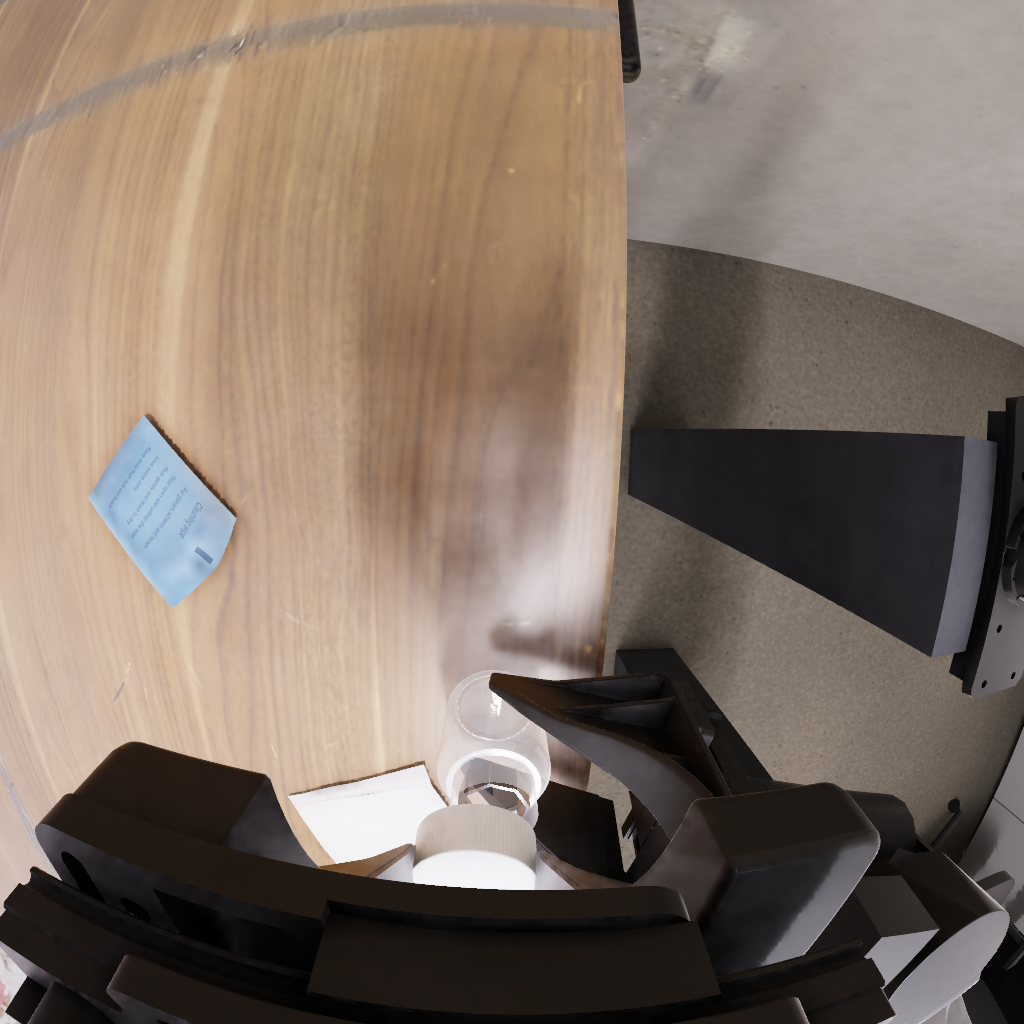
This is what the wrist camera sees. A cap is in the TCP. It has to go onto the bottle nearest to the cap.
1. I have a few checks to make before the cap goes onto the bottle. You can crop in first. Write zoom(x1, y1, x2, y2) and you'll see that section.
zoom(370, 690, 610, 930)
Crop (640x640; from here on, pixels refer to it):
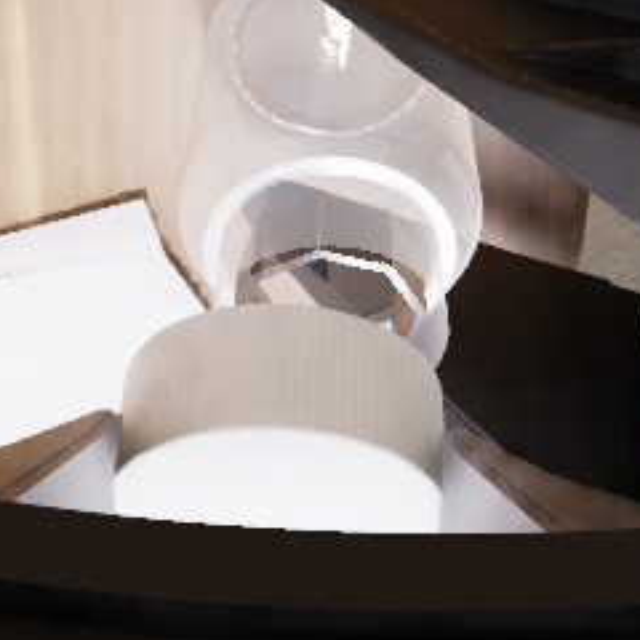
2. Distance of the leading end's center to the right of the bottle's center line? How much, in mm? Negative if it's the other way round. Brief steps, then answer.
Leading end at (282, 399), bottle at (328, 322)
Gap along the axis ≈ 25.2 mm
Pushed straight on, it lands at (289, 271)
Its miss has a component of 40.5 px to the left
Scale that way ≈ 7.54 px/mm
Offset = 40.5 / 7.54 = 5.4 mm
Answer: -5.4
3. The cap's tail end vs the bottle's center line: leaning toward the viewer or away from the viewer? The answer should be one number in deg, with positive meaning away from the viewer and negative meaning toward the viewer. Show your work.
If it were straight, the cap would be seen about 45° from end-on
It's seen about 53° from end-on
Its tail end leans 53 - 45 = 8° away from the viewer, so its leading end points toward the viewer
Answer: +8
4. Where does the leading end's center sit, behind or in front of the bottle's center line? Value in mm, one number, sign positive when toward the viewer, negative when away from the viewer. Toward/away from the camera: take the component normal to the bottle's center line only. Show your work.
Leading end at (282, 399), bottle at (328, 322)
Gap along the axis ≈ 25.2 mm
Pushed straight on, it lands at (289, 271)
Its miss has a component of 49.4 px toward the viewer
Scale that way ≈ 5.44 px/mm
Offset = 49.4 / 5.44 = 9.1 mm
Answer: +9.1
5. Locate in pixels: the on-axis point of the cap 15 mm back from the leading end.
(278, 501)
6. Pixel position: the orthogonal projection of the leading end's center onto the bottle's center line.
(326, 451)
